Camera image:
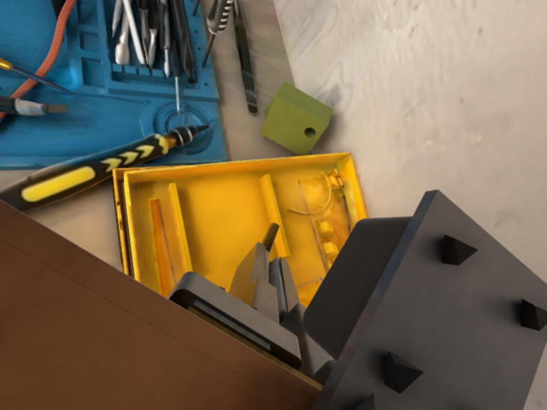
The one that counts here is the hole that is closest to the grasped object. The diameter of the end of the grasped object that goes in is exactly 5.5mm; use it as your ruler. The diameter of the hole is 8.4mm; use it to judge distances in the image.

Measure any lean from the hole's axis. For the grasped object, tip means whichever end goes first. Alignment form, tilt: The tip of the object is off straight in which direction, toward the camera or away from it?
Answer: The tip is off straight by 13.6° toward the camera.

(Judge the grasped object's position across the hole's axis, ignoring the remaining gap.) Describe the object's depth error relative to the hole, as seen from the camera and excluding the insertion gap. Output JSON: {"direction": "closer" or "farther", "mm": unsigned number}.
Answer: {"direction": "closer", "mm": 5.7}
